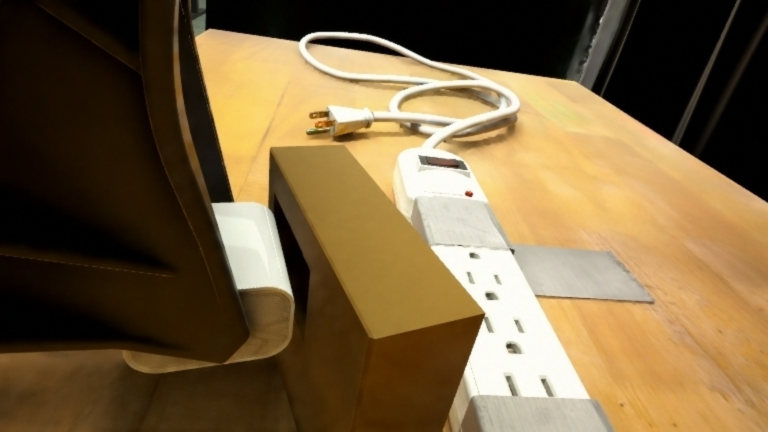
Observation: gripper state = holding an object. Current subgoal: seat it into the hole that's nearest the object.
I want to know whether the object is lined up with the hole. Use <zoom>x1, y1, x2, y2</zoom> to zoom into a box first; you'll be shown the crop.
<zoom>190, 112, 510, 432</zoom>
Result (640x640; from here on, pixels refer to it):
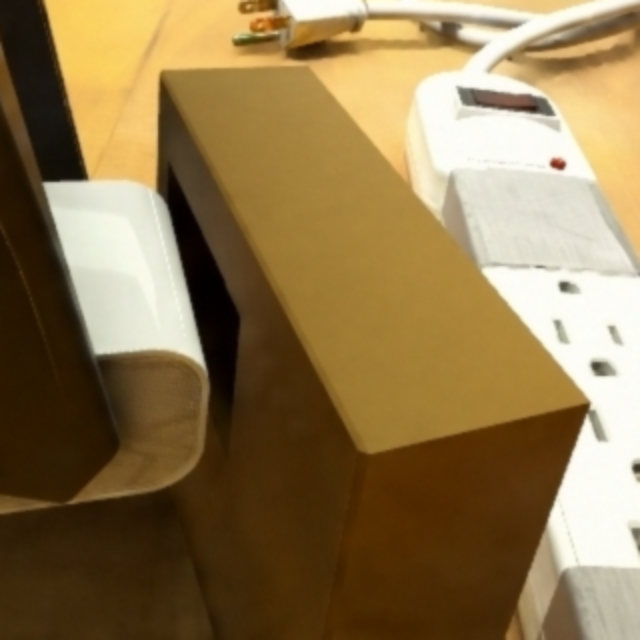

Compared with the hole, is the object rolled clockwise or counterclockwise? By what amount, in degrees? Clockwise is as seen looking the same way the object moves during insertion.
Clockwise, 1°

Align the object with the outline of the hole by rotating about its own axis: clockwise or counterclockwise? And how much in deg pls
Counterclockwise, 1°

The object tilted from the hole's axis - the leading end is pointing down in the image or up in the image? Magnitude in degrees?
Down, 4°

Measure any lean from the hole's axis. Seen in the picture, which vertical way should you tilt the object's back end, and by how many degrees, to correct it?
Down, 4°

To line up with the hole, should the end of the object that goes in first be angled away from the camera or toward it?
away

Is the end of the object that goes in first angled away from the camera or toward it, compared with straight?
toward

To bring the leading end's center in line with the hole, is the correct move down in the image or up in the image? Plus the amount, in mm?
Up, 3 mm

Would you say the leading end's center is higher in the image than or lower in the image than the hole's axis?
Lower
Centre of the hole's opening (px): (196, 301)
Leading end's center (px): (185, 321)
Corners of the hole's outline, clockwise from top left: (168, 160), (240, 314), (227, 462), (164, 292)
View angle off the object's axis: 82°
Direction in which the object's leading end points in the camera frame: [0.93, -0.03, 0.36]
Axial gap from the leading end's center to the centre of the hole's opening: 2 mm
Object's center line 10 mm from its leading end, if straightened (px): (119, 331)
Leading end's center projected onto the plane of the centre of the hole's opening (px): (199, 319)
